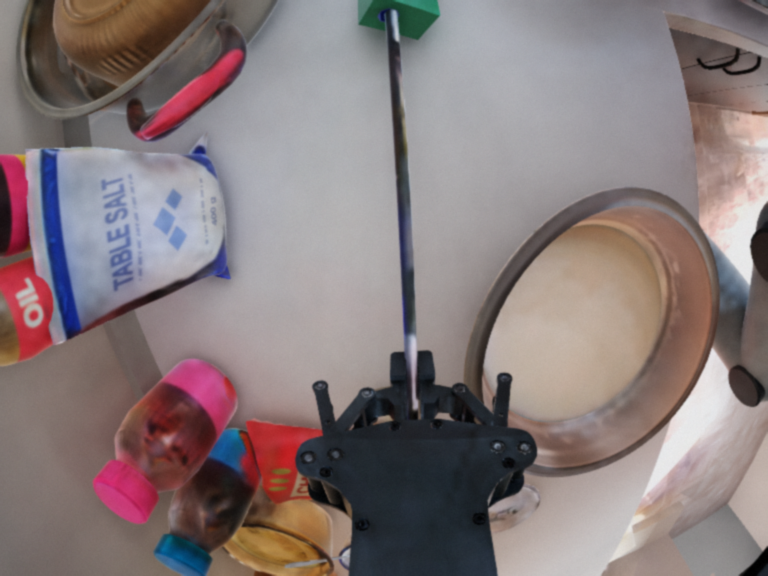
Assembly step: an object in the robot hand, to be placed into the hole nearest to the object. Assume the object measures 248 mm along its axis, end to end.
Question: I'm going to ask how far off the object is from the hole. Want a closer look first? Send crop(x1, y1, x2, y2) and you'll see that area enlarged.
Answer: crop(350, 0, 450, 100)
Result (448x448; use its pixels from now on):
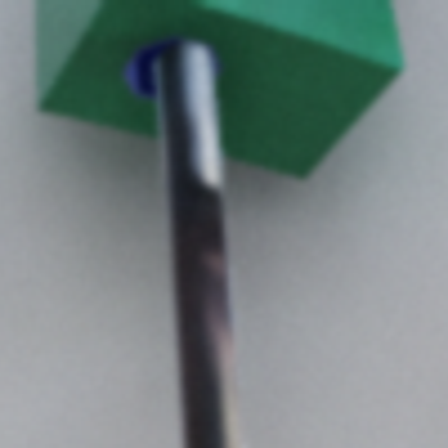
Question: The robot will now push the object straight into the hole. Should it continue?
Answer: No. Move the object 2 mm left and 4 mm away from the camera. Then push it straight in.
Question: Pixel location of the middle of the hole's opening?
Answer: [172, 70]
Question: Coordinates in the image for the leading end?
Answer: [183, 57]
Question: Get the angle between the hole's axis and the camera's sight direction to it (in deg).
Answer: 43.7
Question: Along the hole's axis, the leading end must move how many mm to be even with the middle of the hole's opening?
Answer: 1 mm
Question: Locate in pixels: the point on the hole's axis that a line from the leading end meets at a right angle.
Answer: [172, 75]
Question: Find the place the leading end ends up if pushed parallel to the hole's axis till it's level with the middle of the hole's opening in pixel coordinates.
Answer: [182, 52]
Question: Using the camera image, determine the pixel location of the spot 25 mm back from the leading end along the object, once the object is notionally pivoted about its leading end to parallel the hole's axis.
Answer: [194, 174]
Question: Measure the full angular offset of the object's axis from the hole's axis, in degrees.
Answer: 1.2
